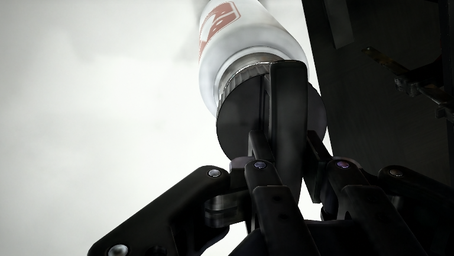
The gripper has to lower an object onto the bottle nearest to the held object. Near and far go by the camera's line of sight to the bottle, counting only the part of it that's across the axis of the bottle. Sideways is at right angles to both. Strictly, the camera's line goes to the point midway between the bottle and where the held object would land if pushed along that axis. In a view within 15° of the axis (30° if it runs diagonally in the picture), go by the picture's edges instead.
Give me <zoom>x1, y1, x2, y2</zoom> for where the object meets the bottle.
<zoom>170, 30, 370, 230</zoom>
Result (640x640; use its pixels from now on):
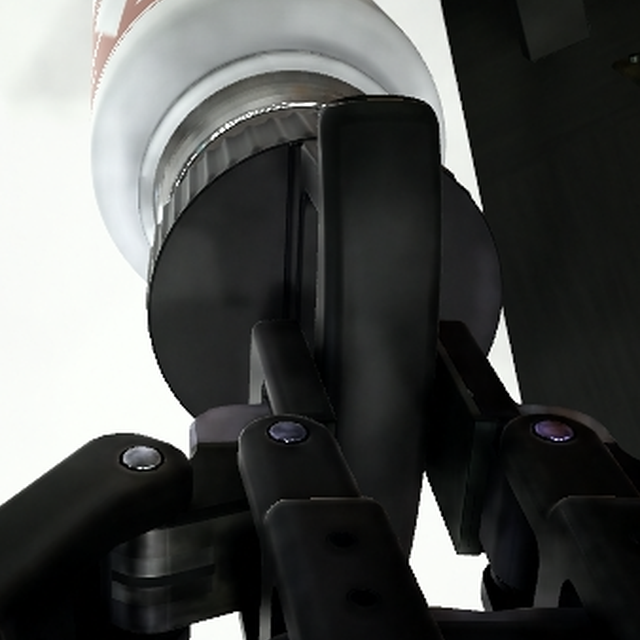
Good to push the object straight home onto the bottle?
No. Swing the object's rear end 7° away from the camera, pivoting on its leading end. Move the object 3.6 mm towards the camera. Then push it straight on.
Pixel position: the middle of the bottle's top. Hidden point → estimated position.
[291, 225]
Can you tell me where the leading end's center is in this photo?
[308, 270]
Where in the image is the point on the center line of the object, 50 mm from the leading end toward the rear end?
[353, 379]
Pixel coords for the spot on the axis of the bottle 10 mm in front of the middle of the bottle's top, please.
[299, 245]
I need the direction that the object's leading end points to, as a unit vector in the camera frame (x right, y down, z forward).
[-0.03, -0.40, 0.92]
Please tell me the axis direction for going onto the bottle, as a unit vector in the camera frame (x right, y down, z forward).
[-0.07, -0.50, 0.86]
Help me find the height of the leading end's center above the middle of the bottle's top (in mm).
15.3 mm
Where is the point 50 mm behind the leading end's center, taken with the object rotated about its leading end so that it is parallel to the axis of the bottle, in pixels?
[359, 407]
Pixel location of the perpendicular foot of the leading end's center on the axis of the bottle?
[303, 256]
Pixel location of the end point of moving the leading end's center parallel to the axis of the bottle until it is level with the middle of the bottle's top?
[297, 238]
